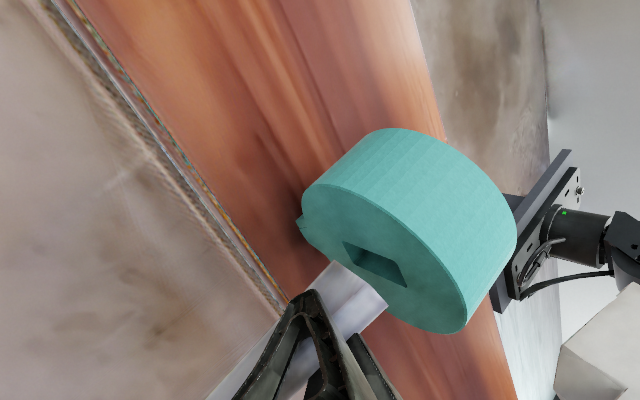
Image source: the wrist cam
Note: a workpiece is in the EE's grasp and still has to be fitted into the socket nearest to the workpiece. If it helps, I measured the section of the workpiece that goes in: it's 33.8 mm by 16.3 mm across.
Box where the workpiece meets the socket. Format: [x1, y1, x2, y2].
[230, 210, 410, 390]
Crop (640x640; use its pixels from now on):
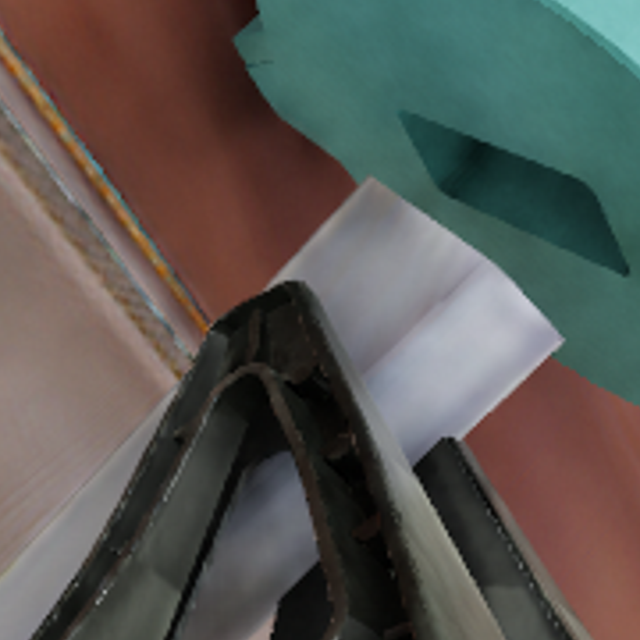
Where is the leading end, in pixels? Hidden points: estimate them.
(460, 252)
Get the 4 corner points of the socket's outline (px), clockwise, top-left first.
(391, 105), (590, 183), (635, 281), (439, 192)
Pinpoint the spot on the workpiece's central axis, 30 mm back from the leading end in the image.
(299, 432)
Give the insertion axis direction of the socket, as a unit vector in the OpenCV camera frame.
[0.67, -0.63, 0.40]
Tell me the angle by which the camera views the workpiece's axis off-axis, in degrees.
84°
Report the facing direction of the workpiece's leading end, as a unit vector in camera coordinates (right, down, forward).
[0.69, -0.70, 0.18]
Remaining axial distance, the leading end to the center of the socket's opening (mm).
12.0 mm
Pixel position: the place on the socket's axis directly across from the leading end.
(451, 252)
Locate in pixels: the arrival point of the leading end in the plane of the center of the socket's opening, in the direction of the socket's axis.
(516, 187)
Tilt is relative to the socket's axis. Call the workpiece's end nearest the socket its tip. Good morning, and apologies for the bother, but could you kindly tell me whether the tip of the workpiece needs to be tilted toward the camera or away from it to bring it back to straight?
Away
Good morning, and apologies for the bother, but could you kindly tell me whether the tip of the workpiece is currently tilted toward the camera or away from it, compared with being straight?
Toward
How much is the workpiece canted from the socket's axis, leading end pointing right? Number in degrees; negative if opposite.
1
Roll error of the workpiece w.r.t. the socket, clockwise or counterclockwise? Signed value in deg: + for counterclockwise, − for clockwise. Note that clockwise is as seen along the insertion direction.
9
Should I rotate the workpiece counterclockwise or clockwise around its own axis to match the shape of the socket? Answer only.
clockwise
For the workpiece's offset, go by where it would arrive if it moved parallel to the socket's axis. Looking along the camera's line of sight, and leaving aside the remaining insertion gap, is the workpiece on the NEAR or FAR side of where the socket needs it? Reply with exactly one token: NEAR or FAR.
NEAR
